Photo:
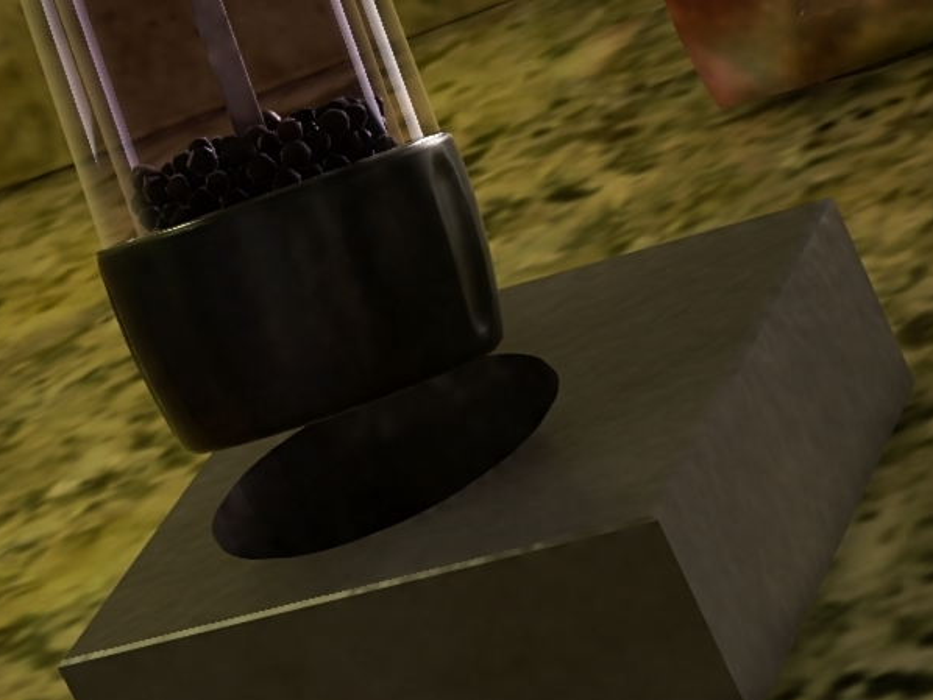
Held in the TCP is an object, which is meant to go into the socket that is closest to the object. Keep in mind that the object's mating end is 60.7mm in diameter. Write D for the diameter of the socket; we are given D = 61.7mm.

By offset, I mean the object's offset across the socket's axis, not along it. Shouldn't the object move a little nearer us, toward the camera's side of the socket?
No

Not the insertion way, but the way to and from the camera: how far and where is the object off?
3.1 mm too close to the camera

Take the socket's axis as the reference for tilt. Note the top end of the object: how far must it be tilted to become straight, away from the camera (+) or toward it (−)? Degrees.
-16°

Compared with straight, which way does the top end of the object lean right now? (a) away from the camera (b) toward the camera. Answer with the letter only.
a

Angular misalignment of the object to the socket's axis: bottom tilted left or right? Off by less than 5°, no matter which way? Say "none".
Left

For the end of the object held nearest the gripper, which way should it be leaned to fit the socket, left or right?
left
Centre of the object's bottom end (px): (346, 401)
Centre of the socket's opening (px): (384, 454)
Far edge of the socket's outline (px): (355, 397)
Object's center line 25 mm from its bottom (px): (294, 254)
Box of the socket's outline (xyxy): [212, 354, 557, 558]
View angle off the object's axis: 86°
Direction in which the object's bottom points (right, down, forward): [0.33, 0.94, 0.07]
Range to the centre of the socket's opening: 70.6 cm
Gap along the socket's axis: 12.0 mm
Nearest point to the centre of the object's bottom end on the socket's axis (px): (353, 391)
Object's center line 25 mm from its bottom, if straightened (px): (280, 268)
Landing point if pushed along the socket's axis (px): (377, 464)
